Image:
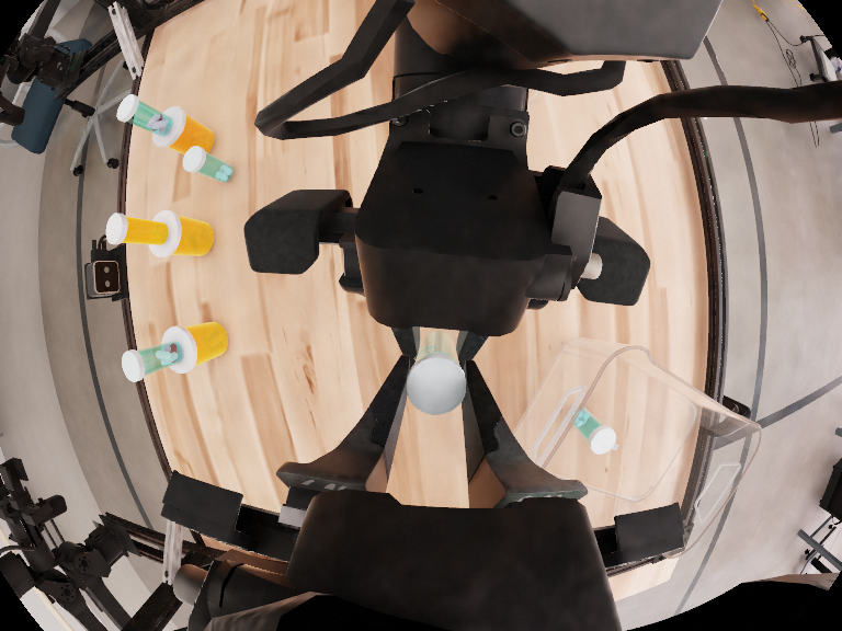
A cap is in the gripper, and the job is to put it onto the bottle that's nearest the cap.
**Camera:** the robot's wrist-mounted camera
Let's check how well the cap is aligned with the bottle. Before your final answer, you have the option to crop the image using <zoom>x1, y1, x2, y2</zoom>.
<zoom>380, 340, 490, 450</zoom>
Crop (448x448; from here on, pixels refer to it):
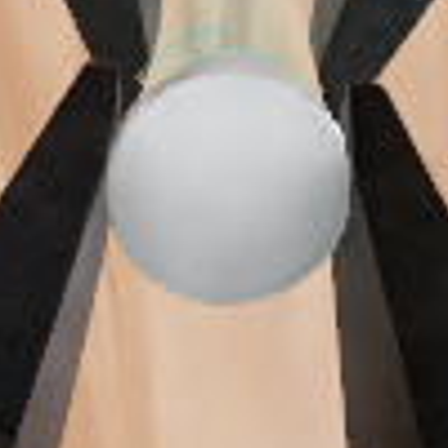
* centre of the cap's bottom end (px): [227, 176]
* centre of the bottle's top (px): [230, 140]
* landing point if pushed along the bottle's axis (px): [228, 154]
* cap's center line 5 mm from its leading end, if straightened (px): [227, 190]
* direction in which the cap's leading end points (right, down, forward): [0.03, -0.06, 1.00]
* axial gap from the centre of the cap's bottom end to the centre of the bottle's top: 8.5 mm
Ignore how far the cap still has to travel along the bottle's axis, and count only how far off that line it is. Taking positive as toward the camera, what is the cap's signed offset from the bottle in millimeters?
-1.6 mm
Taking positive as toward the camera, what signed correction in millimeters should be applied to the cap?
+1.6 mm
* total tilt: 3°
